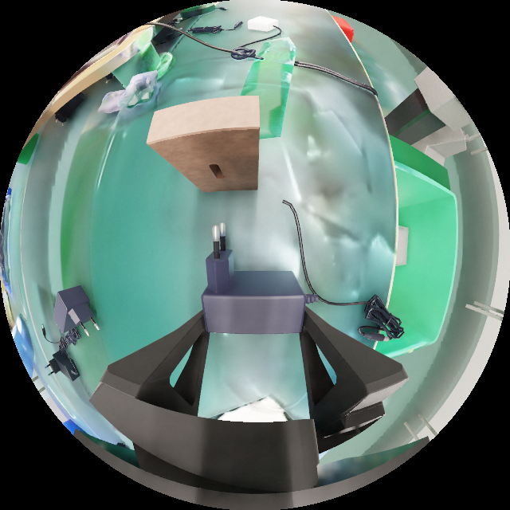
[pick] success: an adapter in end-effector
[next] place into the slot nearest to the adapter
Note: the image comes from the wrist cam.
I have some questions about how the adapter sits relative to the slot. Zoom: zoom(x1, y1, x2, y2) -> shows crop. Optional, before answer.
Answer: zoom(70, 120, 330, 380)
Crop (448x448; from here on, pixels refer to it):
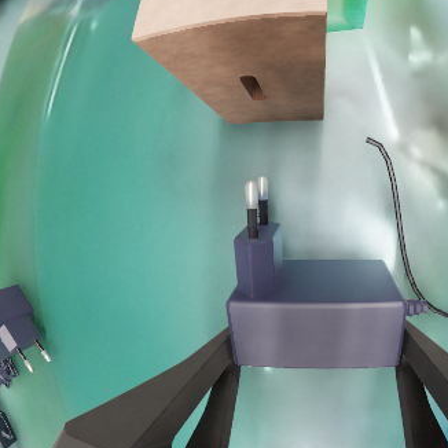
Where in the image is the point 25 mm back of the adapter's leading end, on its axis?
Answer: (260, 246)
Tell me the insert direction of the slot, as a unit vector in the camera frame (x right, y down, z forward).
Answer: [-0.01, -1.00, -0.08]
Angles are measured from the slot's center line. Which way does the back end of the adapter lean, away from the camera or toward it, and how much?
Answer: Away from the camera, 10 degrees.
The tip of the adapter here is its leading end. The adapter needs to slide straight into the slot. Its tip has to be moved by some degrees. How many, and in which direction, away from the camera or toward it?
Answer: 10 degrees, away from the camera.
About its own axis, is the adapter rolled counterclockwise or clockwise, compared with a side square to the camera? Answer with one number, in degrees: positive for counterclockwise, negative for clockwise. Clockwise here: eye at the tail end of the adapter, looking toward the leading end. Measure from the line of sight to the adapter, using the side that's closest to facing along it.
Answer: 12
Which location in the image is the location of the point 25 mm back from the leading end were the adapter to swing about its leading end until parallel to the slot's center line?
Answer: (258, 248)
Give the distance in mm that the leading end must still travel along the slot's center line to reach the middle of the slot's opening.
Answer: 31.4 mm
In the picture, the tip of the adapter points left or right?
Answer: left
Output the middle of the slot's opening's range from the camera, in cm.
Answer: 11.1 cm
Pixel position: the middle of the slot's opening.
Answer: (253, 89)
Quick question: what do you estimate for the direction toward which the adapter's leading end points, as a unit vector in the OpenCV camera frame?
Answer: [0.00, -0.97, -0.26]
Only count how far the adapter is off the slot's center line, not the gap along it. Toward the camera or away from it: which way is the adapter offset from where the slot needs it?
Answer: Away
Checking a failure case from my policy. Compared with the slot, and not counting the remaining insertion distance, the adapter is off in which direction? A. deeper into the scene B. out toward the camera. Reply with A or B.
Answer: A
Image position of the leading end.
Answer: (257, 178)
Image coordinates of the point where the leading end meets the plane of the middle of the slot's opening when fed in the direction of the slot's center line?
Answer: (258, 93)
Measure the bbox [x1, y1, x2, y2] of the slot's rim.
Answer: [239, 75, 266, 100]
